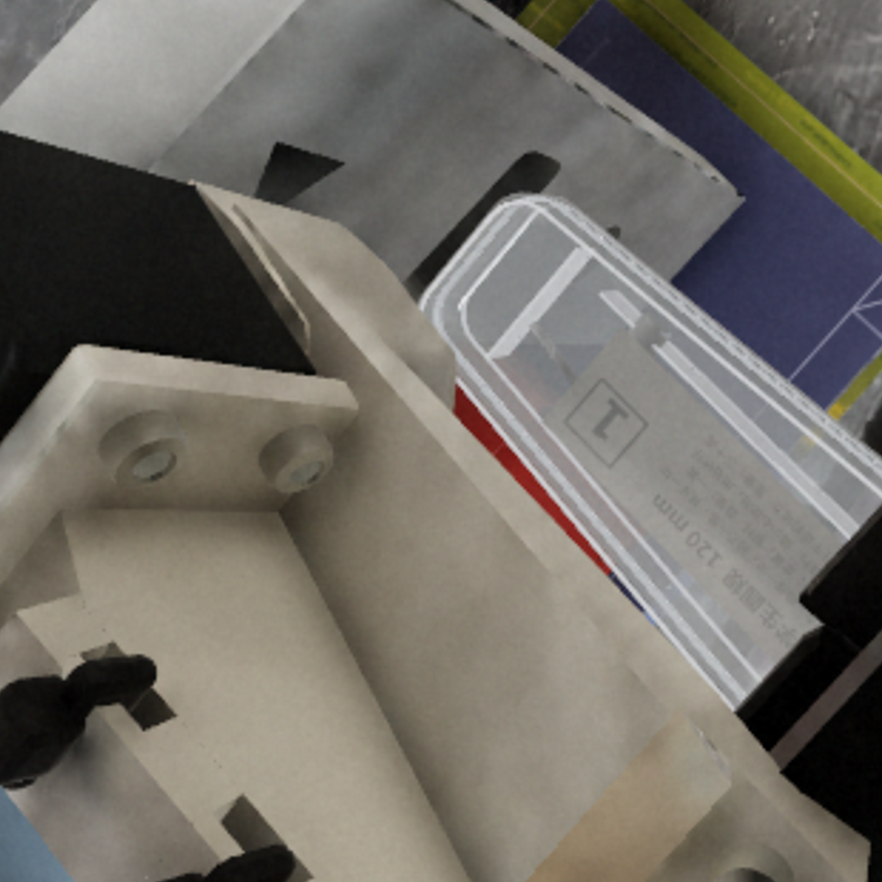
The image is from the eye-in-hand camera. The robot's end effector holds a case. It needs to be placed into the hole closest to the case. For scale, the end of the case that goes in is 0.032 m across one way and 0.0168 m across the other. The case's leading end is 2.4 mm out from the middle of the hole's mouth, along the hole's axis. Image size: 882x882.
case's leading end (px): [475, 248]
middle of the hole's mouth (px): [480, 229]
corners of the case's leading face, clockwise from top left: [503, 186], [544, 191], [451, 304], [402, 308]
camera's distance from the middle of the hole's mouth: 20.7 cm
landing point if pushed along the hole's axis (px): [466, 238]

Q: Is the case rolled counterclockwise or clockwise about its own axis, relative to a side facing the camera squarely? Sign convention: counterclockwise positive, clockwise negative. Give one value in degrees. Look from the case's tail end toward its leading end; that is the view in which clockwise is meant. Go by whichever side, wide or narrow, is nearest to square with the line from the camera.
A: +19.5

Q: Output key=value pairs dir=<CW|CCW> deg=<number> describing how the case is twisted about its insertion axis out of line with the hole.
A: dir=CCW deg=6.6

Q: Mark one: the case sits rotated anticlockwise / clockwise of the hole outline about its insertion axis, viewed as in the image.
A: anticlockwise

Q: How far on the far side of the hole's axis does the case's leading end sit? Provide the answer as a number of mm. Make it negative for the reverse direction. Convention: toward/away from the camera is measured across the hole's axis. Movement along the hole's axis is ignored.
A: -1.6
